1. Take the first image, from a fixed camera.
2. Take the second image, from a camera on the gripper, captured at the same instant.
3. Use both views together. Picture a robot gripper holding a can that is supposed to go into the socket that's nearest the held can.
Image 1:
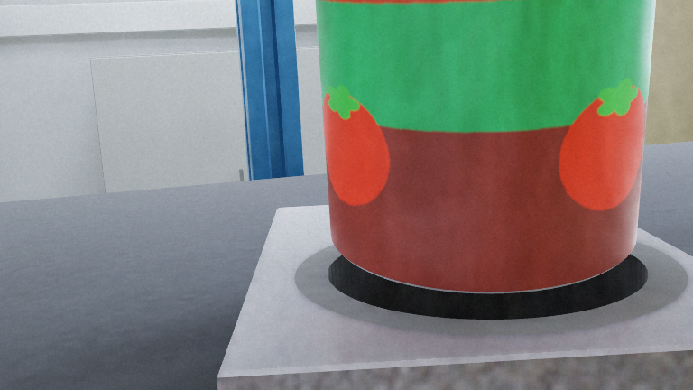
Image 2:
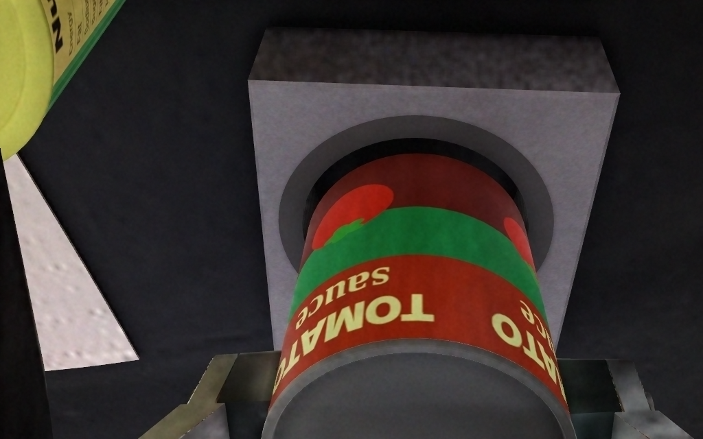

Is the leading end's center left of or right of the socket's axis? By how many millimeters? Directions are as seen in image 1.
0.6 mm left

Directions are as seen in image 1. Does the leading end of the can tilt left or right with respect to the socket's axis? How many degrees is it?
1° left

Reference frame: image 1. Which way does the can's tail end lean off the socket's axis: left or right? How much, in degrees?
1° right

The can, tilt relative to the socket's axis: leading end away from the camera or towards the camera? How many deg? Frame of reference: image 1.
9° away

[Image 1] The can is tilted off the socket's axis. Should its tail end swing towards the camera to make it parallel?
no
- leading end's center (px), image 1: [478, 227]
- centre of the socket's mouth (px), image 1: [481, 265]
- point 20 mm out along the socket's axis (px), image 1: [479, 174]
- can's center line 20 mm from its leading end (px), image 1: [478, 137]
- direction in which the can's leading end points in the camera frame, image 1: [0.05, 0.94, 0.33]
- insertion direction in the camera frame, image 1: [0.05, 0.98, 0.18]
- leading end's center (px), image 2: [415, 251]
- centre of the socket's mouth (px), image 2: [413, 232]
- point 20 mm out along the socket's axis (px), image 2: [413, 278]
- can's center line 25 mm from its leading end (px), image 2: [415, 303]
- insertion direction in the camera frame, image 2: [0.07, -0.63, 0.77]
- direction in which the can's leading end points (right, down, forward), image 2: [0.07, -0.51, 0.86]
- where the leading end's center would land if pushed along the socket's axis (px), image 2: [415, 232]
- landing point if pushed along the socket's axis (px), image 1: [478, 265]
